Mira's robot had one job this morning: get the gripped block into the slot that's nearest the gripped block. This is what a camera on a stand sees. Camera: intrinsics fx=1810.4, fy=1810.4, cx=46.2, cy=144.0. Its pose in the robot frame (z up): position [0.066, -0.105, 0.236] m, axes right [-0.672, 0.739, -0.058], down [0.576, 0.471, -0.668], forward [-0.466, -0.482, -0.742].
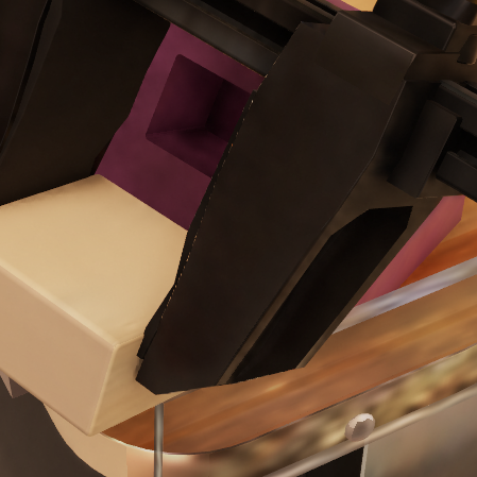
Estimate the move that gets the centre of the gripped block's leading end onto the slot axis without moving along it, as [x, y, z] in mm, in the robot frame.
[-5.0, -13.7, 7.2]
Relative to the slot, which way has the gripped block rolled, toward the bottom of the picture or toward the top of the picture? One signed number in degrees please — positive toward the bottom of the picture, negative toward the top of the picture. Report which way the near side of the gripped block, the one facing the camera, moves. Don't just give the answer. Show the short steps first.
Across its leading end, its midline runs from (87, 214) to (252, 324)
Matched to the slot, that would run from (88, 212) to (252, 325)
So it's rolled about 1° toward the top of the picture
Final answer: -1
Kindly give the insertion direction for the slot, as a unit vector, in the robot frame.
[-0.82, 0.00, -0.57]
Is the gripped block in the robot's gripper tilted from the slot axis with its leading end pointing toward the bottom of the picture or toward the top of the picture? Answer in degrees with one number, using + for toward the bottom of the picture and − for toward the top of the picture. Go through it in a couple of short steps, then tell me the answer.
Leading end at (167, 267)
30 mm back along its center line: (16, 325)
If it were straight, that would be at (37, 303)
The difference has a component of 18.7 px toward the bottom of the picture
At about 8.17 px/mm, that's 18.7 / 8.17 = 2.3 mm
Its back end leans asin(2.3 / 30) = 4° that way, so its leading end points toward the top of the picture
Final answer: -4
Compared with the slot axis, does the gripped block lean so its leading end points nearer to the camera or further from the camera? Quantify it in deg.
nearer, 8°
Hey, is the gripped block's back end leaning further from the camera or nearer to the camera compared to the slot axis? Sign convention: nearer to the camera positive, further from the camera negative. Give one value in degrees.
-8
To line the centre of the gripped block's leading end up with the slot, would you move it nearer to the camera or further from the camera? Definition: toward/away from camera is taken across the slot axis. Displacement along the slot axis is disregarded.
further
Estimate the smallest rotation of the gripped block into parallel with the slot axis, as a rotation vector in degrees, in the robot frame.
[-2, -9, 3]
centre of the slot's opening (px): (238, 140)
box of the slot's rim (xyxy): [144, 52, 339, 232]
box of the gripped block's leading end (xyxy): [76, 170, 267, 367]
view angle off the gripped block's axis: 42°
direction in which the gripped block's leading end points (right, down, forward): [0.67, -0.19, 0.72]
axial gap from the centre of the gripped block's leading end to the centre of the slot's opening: 34.3 mm
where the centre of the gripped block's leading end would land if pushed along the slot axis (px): (288, 234)
